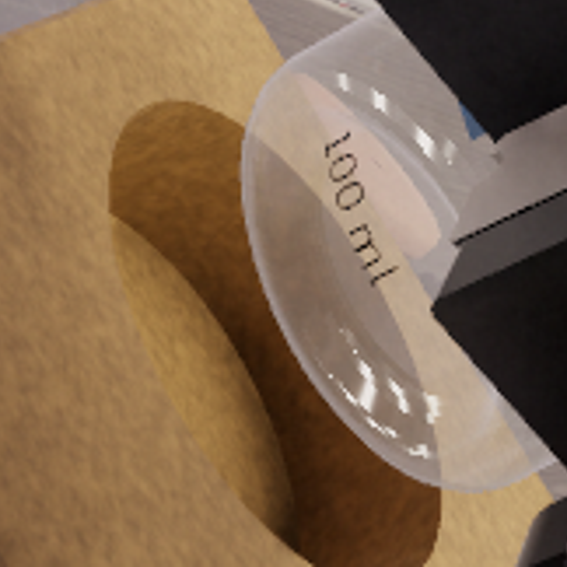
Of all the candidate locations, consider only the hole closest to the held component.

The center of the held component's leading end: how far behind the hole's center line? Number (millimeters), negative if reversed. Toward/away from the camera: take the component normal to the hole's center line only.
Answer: -2
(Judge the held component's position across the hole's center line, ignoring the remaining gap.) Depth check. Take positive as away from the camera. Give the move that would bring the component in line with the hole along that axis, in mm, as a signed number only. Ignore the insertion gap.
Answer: +2
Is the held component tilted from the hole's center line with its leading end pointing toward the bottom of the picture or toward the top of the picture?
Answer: up
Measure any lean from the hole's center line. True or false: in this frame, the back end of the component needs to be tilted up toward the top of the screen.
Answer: True
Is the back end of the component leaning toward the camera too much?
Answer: Yes
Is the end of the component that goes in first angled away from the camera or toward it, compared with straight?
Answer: away
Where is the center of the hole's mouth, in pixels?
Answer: [286, 335]
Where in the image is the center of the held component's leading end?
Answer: [386, 277]
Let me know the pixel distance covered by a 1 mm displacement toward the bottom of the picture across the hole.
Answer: 12.6
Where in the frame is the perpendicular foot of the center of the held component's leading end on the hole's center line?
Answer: [393, 271]
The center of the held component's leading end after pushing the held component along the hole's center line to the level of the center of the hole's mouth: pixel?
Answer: [278, 341]
